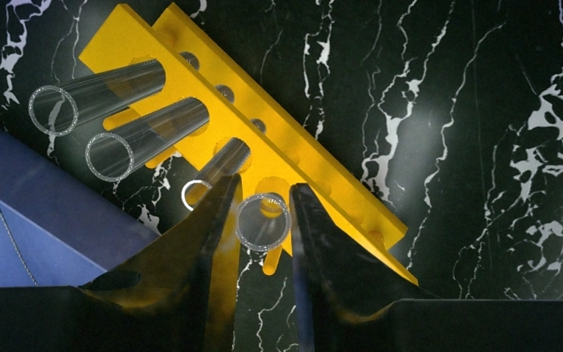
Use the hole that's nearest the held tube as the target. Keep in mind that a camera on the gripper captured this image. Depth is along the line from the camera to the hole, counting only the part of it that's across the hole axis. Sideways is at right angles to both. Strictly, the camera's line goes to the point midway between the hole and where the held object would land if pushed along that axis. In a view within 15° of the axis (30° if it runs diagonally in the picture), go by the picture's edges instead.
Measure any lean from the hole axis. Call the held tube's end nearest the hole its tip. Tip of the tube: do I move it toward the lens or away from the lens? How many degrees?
Toward the lens, 20°
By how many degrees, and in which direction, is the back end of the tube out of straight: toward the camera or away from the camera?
20°, toward the camera
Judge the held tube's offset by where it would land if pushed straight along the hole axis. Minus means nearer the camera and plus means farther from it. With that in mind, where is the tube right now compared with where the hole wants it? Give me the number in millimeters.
+4.9 mm
